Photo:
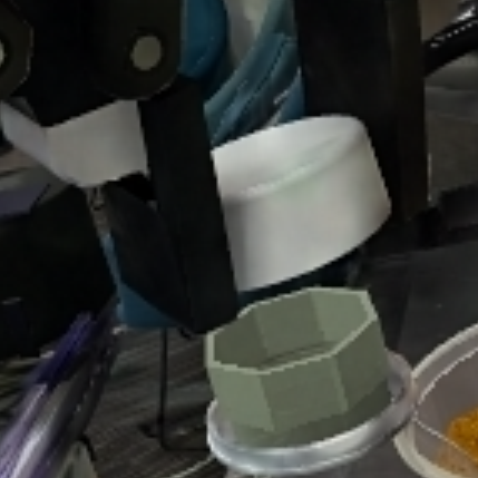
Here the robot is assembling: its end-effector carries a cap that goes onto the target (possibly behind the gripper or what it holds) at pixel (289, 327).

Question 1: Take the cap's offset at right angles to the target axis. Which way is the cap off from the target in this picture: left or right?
right

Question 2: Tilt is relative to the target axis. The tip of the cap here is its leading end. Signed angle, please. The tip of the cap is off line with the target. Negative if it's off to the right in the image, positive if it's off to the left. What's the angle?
-4°

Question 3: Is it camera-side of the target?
Yes.

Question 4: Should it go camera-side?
No.
